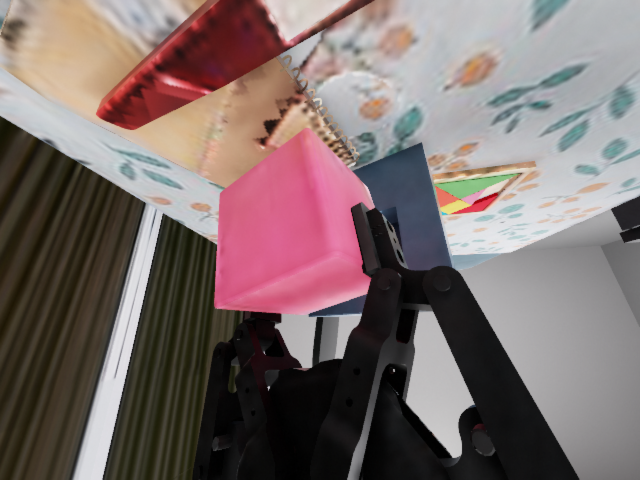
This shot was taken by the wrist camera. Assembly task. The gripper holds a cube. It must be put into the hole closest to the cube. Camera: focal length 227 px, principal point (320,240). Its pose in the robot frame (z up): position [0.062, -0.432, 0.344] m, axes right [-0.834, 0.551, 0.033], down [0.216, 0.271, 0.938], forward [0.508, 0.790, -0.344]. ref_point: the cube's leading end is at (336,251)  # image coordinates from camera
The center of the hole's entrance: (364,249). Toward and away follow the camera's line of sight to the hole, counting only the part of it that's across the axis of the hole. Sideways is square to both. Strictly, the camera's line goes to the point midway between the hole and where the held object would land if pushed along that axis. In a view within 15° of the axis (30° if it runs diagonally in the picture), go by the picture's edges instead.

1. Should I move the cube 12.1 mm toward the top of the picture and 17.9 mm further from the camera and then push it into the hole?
Not yet. Roll the cube 12° clockwise, as seen from its tail end. Then make that move, and guide it straight in.
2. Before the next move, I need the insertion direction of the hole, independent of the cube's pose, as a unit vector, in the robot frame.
[0.00, 1.00, 0.00]
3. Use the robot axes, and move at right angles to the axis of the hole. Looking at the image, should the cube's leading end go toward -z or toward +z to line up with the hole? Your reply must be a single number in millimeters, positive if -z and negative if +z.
20.4
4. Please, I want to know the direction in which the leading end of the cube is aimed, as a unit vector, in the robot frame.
[-0.01, 1.00, 0.04]
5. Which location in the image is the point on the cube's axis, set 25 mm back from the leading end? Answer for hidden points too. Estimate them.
(316,240)
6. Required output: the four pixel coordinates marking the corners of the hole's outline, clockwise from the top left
(330,225), (395,206), (408,280), (334,289)
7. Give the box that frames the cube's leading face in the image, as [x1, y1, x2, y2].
[291, 187, 403, 315]
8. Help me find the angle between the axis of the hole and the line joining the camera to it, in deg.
27
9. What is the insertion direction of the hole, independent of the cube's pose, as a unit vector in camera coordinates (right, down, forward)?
[0.55, 0.27, 0.79]
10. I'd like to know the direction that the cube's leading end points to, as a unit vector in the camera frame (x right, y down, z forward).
[0.56, 0.31, 0.77]
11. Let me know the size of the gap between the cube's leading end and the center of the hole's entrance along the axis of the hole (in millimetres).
70.6
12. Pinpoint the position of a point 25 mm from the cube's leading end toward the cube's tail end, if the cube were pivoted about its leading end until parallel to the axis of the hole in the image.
(316,241)
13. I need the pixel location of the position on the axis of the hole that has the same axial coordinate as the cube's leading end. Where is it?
(326,227)
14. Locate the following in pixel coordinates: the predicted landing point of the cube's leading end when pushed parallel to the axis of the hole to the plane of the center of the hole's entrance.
(373,268)
